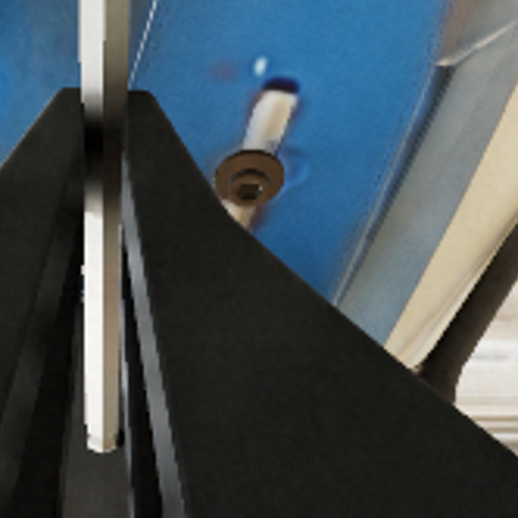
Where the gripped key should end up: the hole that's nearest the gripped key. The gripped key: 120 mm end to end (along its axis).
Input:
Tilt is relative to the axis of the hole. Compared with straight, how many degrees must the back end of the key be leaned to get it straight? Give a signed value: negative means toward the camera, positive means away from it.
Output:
+8.5°
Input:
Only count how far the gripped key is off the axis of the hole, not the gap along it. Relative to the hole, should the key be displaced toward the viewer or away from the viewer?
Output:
Away from the viewer
